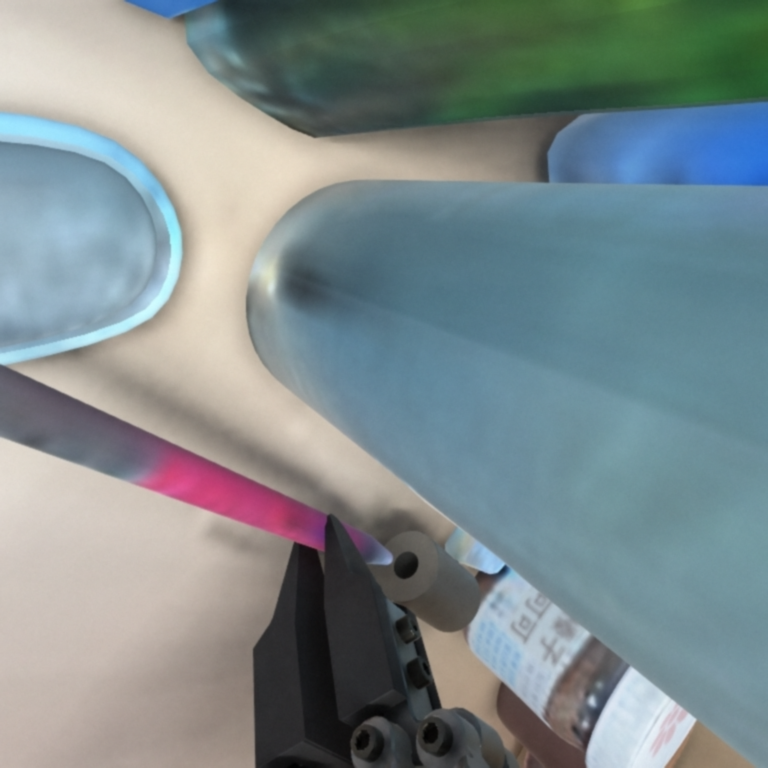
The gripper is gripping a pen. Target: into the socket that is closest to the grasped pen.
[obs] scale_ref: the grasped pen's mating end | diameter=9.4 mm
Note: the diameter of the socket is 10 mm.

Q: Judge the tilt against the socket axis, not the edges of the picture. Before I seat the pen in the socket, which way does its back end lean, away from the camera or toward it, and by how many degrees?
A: Toward the camera, by 10 degrees.
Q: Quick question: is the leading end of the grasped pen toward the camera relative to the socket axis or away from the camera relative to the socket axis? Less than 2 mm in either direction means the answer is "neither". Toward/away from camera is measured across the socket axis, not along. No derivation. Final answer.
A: neither
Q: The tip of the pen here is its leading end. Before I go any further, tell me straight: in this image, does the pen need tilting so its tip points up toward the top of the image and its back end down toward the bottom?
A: No
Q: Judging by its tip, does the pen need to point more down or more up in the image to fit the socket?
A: down
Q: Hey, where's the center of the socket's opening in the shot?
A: (406, 565)
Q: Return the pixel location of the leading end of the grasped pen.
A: (387, 558)
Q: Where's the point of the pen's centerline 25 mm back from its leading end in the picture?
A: (353, 544)
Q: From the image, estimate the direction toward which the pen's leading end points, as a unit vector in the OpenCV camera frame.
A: [0.42, 0.42, 0.80]
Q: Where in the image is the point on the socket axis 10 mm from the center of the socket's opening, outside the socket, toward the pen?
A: (392, 555)
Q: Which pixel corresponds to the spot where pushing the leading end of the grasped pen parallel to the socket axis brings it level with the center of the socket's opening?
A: (402, 569)
